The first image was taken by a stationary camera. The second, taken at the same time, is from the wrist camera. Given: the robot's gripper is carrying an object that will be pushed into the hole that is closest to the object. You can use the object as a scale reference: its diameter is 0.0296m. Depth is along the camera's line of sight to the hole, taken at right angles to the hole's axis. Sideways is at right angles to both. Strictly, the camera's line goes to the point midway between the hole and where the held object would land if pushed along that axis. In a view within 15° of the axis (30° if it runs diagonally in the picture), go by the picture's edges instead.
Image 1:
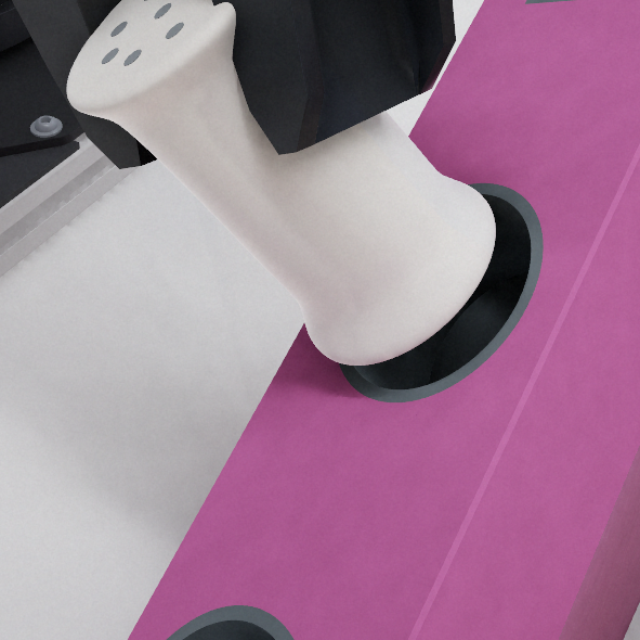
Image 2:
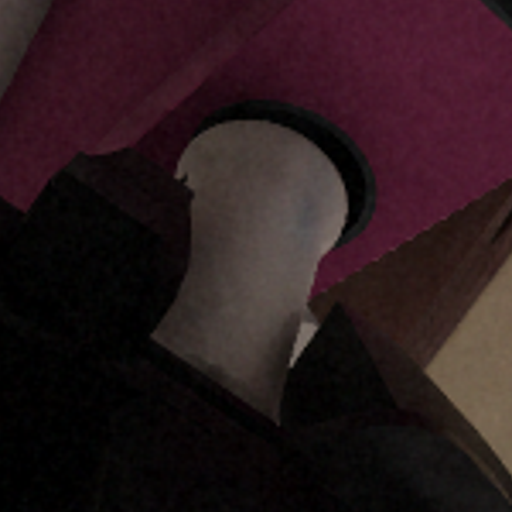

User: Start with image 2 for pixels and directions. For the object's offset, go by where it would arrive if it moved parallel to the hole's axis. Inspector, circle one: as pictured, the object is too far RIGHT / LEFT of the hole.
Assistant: Left
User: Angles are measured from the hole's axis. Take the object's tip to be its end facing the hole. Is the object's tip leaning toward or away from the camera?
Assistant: It's leaning away from the camera.
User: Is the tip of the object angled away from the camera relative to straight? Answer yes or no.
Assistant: yes
